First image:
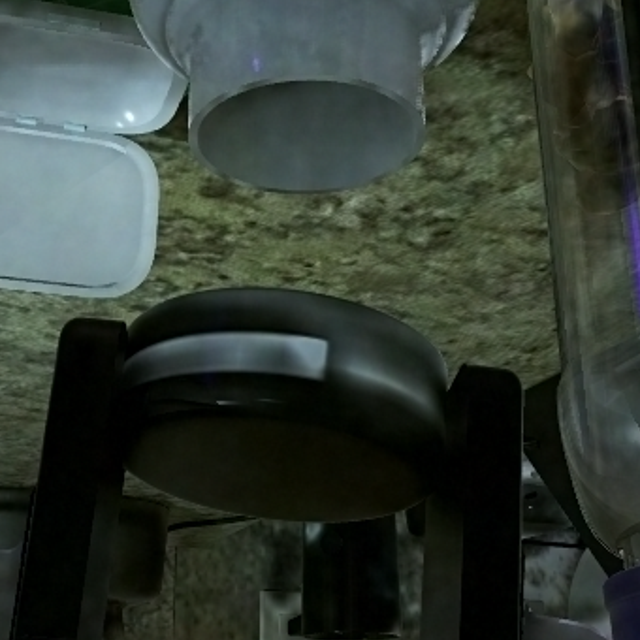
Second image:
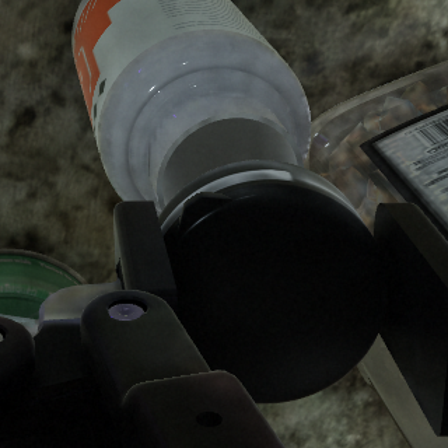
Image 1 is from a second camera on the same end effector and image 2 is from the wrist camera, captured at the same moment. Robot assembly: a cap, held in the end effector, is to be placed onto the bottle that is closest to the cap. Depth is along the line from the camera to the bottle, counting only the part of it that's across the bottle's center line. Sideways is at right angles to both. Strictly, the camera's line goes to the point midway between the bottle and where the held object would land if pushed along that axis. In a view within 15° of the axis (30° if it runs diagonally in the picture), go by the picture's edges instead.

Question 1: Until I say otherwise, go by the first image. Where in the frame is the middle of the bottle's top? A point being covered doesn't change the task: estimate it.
(306, 140)
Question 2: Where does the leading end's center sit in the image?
(284, 363)
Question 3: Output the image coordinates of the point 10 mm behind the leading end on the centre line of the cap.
(275, 438)
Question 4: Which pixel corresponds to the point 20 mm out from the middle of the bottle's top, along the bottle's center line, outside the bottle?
(308, 278)
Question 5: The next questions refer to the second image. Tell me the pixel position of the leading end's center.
(255, 264)
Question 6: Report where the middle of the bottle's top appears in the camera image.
(230, 182)
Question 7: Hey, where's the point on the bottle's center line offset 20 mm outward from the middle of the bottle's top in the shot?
(256, 229)
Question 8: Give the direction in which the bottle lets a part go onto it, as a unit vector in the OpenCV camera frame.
[-0.10, -0.35, 0.93]
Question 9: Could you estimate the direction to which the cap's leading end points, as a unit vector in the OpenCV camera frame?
[0.01, -0.25, 0.97]
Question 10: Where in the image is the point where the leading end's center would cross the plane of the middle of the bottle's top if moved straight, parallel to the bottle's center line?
(216, 185)
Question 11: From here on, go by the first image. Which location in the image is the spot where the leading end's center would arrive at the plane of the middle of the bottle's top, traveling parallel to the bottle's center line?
(283, 142)
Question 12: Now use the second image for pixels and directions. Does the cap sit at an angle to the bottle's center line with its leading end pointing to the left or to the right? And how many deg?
right, 3.2°
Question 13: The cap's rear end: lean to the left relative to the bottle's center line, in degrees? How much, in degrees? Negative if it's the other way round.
3.2
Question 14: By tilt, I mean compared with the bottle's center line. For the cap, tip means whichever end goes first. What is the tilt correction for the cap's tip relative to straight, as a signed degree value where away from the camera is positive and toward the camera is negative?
-8.5°
